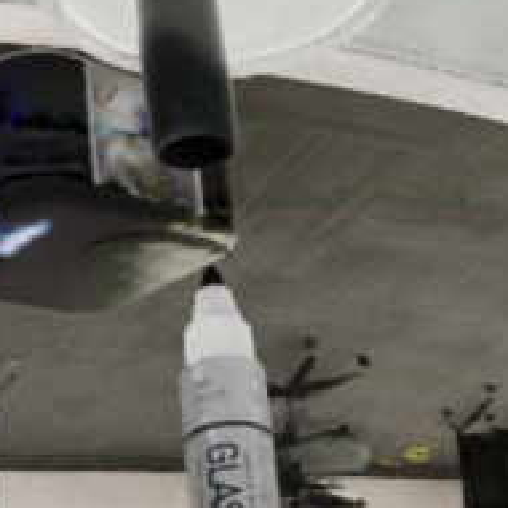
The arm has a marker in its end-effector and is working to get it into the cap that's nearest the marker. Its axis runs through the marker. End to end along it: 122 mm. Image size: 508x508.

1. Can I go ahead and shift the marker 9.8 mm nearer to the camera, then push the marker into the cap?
No. Swing the marker's rear end 13° further from the camera, pivoting on its leading end. Then make that move, and push it straight in.
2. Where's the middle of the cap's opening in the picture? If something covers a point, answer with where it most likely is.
[195, 152]
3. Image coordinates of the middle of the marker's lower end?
[210, 266]
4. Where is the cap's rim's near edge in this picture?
[193, 135]
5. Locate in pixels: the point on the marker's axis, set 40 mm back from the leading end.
[229, 455]
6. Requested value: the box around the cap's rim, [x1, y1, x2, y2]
[160, 135, 230, 168]
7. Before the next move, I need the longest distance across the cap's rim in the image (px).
70 px
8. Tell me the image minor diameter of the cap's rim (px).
33 px
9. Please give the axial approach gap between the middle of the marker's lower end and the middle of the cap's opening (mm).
20.1 mm
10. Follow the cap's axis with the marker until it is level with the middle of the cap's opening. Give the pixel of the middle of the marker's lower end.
[200, 175]
